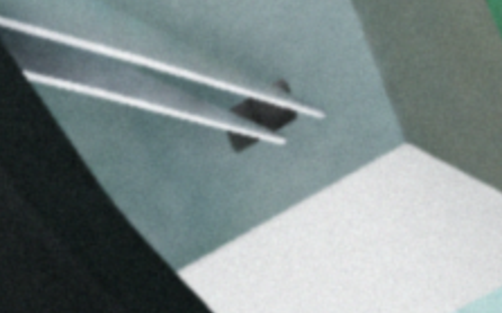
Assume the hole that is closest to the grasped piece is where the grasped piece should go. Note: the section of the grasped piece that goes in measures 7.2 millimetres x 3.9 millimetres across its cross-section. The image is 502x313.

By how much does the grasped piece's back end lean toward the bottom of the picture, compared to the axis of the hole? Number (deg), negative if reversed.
+4
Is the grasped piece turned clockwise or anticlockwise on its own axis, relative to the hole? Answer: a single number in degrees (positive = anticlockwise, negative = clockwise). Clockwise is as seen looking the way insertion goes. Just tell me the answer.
-3
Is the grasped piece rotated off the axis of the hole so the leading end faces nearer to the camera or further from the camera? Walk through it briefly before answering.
If it were straight, the grasped piece would be seen about 36° from end-on
It's seen about 45° from end-on
Its back end leans 45 - 36 = 9° further from the camera, so its leading end points nearer to the camera
Answer: nearer
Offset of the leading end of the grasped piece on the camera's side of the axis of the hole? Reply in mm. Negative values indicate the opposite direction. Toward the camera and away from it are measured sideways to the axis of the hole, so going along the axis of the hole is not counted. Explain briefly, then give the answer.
Leading end at [303, 127], hole at [259, 115]
Gap along the axis ≈ 2.9 mm
Pushed straight in, it lands at [319, 135]
Its miss has a component of 62.5 px nearer to the camera
Scale that way ≈ 8.49 px/mm
Offset = 62.5 / 8.49 = 7.4 mm
Answer: +7.4
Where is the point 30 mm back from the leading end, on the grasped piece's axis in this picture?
[63, 37]
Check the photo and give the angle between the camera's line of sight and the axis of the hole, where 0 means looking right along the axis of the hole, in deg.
37°
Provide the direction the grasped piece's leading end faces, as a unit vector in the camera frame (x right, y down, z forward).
[0.74, 0.35, 0.57]
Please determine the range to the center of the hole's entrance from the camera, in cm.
17.5 cm
